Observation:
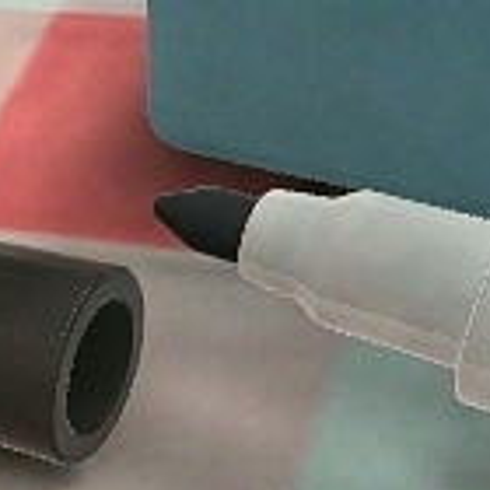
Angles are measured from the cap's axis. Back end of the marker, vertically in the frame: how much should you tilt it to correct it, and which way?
3°, up

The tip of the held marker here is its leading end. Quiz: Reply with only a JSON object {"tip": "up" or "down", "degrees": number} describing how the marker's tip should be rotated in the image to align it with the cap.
{"tip": "down", "degrees": 3}

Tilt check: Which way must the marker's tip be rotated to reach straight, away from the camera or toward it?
The tip must be rotated 4° away from the camera.

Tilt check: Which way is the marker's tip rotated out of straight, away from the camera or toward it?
The tip is rotated 4° toward the camera.

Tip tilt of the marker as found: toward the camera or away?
As found, the tip is tilted 4° toward the camera.

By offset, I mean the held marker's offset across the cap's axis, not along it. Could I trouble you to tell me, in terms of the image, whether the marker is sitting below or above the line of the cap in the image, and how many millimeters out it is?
Above, 13.1 mm
